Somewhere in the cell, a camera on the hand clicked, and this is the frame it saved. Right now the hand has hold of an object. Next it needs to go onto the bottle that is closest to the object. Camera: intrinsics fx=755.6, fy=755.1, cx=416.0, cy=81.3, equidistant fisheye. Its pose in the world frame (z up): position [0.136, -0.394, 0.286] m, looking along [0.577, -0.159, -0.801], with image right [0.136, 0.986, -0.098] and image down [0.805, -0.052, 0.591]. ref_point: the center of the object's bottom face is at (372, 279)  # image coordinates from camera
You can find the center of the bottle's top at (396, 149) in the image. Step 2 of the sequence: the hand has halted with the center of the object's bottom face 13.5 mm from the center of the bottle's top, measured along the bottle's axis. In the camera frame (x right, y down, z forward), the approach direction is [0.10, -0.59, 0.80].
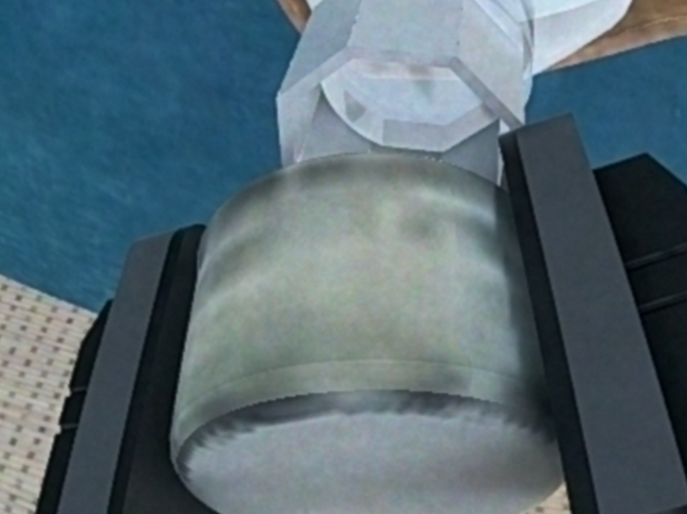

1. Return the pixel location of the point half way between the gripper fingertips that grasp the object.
(378, 291)

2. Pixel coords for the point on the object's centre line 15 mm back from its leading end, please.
(374, 421)

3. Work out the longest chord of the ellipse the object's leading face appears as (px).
346

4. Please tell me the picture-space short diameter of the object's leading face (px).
220

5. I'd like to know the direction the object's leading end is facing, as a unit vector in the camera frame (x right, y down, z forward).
[-0.05, -0.59, 0.80]

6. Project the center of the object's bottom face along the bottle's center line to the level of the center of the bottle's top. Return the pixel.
(390, 179)

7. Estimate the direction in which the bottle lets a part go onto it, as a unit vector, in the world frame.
[0.00, 0.00, -1.00]

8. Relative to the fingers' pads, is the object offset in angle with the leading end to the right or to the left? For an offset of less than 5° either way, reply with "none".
none

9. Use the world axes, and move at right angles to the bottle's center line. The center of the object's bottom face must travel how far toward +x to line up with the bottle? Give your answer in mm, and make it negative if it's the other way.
-4

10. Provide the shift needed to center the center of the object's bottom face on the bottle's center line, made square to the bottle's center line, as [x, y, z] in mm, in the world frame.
[-4.2, 1.4, 0.0]

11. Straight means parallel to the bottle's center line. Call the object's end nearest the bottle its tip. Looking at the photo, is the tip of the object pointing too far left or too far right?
It's pointing too far left.

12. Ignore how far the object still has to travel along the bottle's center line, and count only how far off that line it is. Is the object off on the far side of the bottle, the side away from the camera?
Yes

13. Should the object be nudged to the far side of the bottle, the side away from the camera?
No

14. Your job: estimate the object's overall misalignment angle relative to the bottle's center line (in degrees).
8.4
